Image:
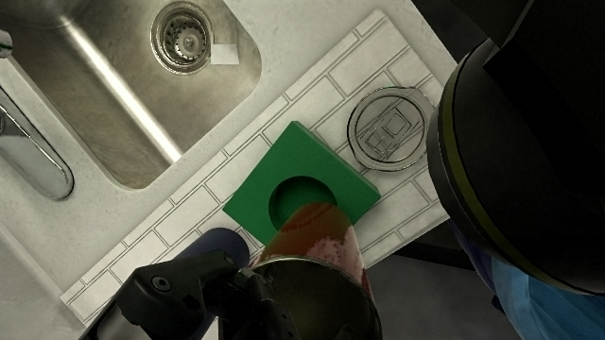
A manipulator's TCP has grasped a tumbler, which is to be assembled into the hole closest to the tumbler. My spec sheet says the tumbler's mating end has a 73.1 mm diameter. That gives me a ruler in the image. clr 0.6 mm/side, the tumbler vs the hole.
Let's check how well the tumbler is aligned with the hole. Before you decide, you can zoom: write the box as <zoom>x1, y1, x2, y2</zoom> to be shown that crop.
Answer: <zoom>150, 80, 410, 340</zoom>
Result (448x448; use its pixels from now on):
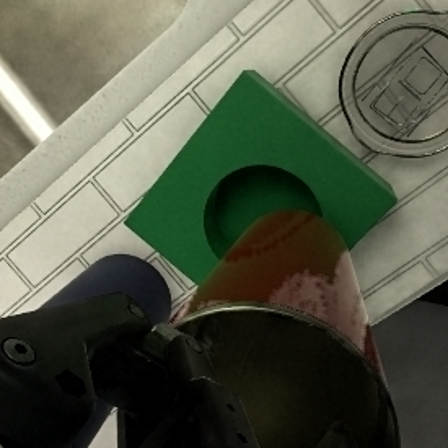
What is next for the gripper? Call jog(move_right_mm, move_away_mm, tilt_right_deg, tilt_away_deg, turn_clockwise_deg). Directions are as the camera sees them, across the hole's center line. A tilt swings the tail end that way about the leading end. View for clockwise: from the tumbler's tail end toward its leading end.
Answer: jog(-24.5, -15.6, 0, 2, 0)
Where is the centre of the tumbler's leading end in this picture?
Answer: (292, 264)
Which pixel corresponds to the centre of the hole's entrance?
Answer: (262, 224)
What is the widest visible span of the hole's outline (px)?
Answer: 121
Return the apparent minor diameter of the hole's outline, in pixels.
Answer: 113
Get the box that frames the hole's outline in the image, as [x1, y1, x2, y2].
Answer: [203, 165, 323, 280]
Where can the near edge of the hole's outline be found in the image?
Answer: (279, 167)
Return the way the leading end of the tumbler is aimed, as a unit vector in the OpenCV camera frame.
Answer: [0.14, -0.15, 0.98]
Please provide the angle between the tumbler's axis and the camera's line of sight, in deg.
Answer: 22
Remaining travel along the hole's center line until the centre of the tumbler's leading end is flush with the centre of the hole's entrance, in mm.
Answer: Can't tell exactly at this size: about 0 to 30 mm. A closer look would help.
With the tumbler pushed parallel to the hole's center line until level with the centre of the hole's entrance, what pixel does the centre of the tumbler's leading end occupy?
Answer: (293, 259)
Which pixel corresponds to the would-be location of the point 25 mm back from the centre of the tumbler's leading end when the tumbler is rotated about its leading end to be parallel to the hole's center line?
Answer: (288, 283)
